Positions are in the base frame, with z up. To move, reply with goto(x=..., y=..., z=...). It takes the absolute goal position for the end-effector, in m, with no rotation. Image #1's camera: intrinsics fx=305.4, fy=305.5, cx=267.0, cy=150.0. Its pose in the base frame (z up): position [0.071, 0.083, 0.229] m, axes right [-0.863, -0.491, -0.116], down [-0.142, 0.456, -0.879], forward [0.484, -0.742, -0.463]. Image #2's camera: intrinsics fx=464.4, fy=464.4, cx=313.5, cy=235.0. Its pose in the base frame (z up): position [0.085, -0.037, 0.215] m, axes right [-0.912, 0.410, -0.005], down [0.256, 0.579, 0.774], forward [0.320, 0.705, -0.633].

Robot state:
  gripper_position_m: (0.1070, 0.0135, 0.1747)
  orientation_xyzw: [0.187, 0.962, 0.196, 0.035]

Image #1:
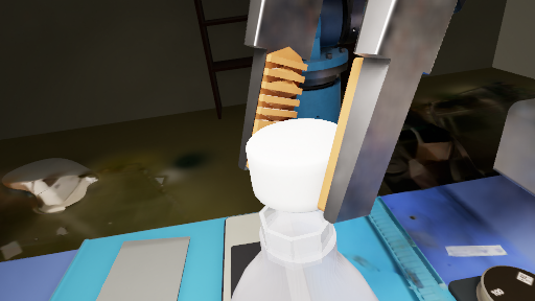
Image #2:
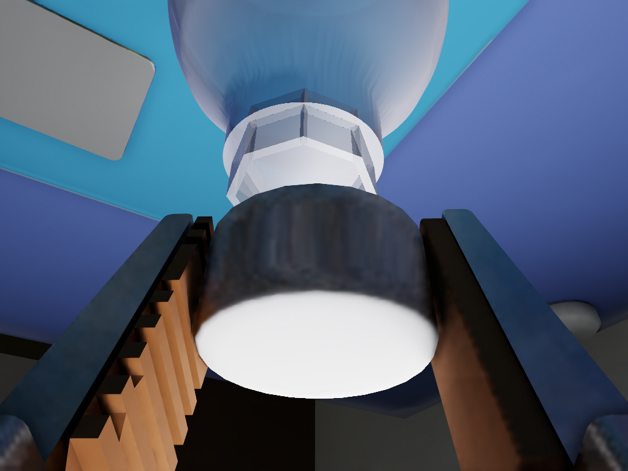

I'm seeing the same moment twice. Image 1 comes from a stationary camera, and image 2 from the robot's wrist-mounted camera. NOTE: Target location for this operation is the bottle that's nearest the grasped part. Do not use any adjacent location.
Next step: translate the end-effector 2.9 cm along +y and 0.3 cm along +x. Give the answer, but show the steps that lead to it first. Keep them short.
Now at (0.1070, 0.0135, 0.1747)
Move by (0.0030, 0.0290, 0.0000)
x: 0.1070 + 0.0030 = 0.1100
y: 0.0135 + 0.0290 = 0.0425
z: 0.1747 + 0.0000 = 0.1747
=> goto(x=0.1100, y=0.0425, z=0.1747)
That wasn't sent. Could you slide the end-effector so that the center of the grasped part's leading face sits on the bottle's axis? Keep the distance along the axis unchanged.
goto(x=0.1098, y=0.0140, z=0.1747)
